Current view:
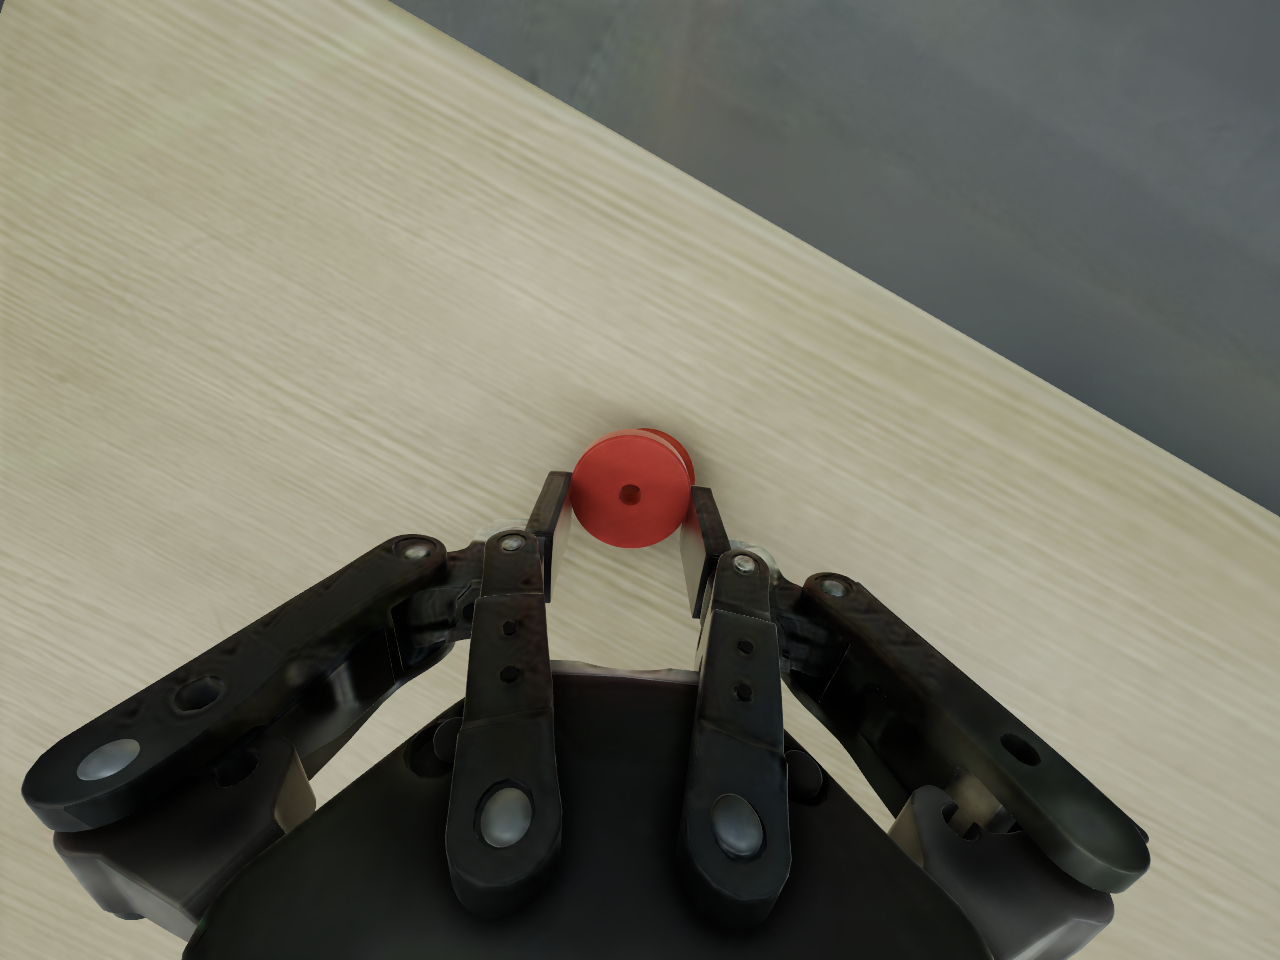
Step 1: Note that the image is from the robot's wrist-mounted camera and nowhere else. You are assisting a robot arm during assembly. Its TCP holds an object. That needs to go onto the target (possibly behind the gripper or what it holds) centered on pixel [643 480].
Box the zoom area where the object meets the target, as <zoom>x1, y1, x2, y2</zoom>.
<zoom>580, 390, 780, 590</zoom>
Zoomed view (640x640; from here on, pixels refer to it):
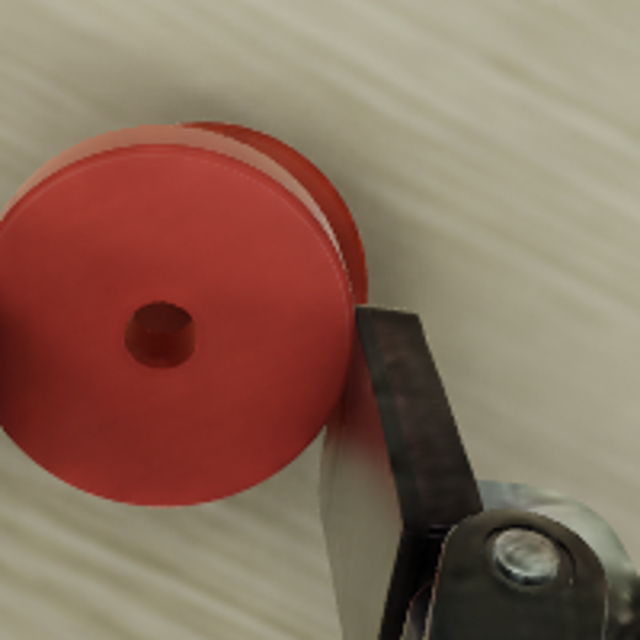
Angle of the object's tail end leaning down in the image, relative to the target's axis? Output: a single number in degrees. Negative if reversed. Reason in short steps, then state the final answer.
Leading end at [163, 302]
10 mm back along its center line: [161, 336]
If it were straight, that would be at [157, 315]
The difference has a component of 21.3 px down in the image
At about 10.63 px/mm, that's 21.3 / 10.63 = 2.0 mm
Its tail end leans asin(2.0 / 10) = 12° that way, so its leading end points up in the image
Final answer: 12
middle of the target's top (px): [203, 288]
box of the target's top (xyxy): [41, 121, 369, 451]
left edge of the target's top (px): [37, 287]
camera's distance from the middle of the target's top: 16.4 cm
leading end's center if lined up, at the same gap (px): [198, 307]
